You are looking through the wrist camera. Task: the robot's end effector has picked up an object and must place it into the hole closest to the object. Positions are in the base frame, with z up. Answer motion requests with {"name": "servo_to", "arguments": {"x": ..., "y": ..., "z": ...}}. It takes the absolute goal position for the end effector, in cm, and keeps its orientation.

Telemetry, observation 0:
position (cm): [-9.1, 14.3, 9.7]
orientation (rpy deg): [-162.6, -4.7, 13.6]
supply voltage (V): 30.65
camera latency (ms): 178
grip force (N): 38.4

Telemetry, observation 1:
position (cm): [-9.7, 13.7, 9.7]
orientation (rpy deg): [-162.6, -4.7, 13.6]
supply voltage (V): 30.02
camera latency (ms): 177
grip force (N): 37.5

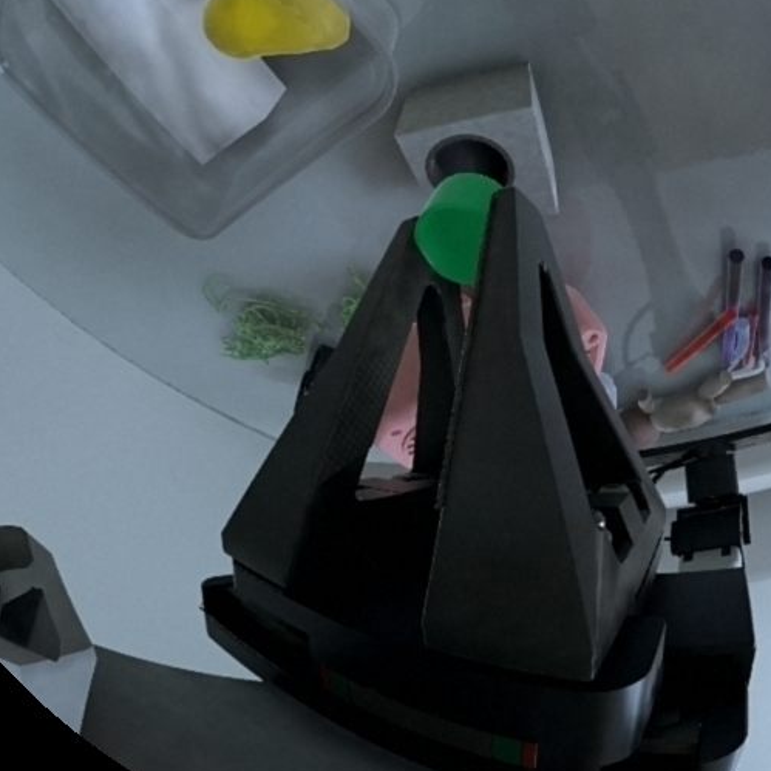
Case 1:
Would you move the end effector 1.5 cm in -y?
{"name": "servo_to", "arguments": {"x": -9.7, "y": 12.2, "z": 9.7}}

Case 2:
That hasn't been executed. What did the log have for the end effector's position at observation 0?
[-9.1, 14.3, 9.7]

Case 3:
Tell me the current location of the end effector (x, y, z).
[-9.7, 13.7, 9.7]
